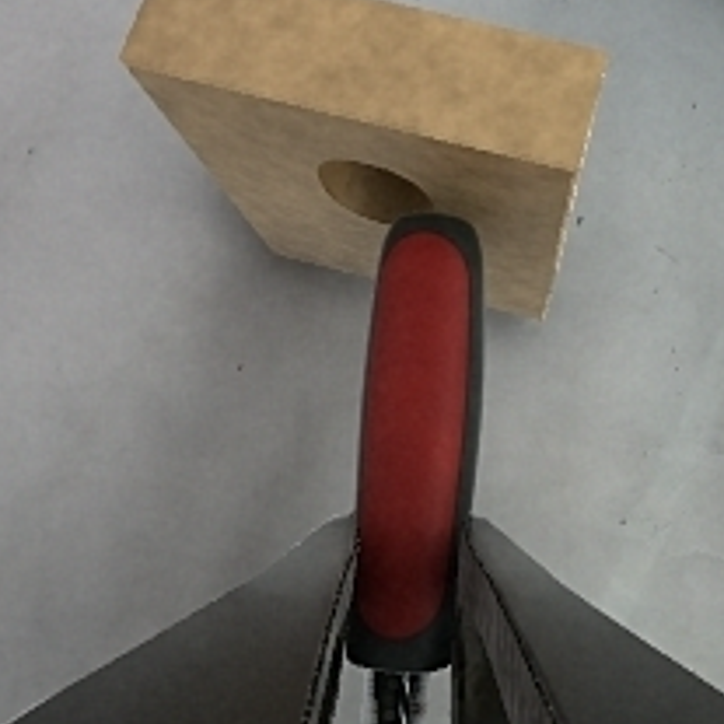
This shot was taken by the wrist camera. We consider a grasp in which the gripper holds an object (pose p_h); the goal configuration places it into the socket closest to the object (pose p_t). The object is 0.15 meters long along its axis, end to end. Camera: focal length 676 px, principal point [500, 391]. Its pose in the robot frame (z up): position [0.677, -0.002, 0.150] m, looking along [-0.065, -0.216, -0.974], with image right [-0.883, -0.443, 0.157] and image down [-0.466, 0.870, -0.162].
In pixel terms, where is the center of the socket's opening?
[377, 196]

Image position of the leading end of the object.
[436, 219]

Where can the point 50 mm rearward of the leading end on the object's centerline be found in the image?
[405, 534]

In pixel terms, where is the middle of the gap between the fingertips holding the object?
[408, 554]

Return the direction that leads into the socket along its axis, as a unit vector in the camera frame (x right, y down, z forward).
[0.25, -0.95, 0.20]

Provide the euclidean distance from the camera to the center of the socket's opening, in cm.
11.5 cm

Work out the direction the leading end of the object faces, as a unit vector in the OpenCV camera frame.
[0.08, -0.98, 0.17]

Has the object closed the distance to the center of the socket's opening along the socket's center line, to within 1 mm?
yes

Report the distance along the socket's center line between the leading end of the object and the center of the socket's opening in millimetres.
0.9 mm

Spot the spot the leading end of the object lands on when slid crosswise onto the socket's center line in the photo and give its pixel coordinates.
[376, 202]

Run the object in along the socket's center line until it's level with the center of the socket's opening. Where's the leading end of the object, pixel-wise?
[438, 214]

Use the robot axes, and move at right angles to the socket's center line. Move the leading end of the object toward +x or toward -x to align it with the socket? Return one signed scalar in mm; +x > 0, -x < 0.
9.8

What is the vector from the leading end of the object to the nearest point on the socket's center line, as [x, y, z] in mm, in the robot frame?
[9.8, 2.1, -0.6]

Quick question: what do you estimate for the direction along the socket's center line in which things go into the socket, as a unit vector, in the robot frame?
[0.21, -0.98, 0.00]

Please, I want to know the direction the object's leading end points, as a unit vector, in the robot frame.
[0.38, -0.93, 0.00]

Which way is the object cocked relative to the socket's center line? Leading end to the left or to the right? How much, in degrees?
left, 10.3°

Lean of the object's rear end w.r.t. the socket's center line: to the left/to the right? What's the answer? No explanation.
right
